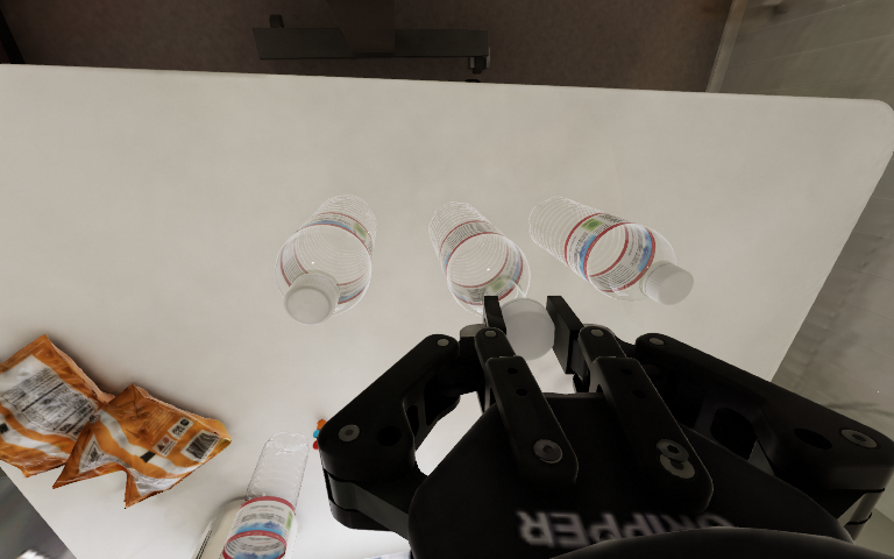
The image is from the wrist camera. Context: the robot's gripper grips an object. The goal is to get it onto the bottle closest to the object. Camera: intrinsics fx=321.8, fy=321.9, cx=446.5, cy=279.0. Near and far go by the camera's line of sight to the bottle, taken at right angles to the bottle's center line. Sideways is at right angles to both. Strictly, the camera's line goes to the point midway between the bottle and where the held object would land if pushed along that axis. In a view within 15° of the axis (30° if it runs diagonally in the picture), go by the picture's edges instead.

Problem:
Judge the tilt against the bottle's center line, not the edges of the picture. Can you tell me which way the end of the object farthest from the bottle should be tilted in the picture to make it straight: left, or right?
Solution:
Right
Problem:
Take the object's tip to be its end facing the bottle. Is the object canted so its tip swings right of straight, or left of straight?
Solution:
Right
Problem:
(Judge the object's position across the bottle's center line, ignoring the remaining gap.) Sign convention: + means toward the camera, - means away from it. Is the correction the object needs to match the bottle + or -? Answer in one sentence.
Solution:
The correction is -.
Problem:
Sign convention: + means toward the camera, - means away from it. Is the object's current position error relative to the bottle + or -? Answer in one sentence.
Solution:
The error is +.
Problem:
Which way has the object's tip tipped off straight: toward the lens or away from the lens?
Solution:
Away from the lens, by 11°.
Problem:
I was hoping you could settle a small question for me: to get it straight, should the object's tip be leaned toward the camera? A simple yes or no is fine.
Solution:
Yes
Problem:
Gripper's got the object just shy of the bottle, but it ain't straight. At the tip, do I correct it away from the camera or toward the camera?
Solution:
Toward
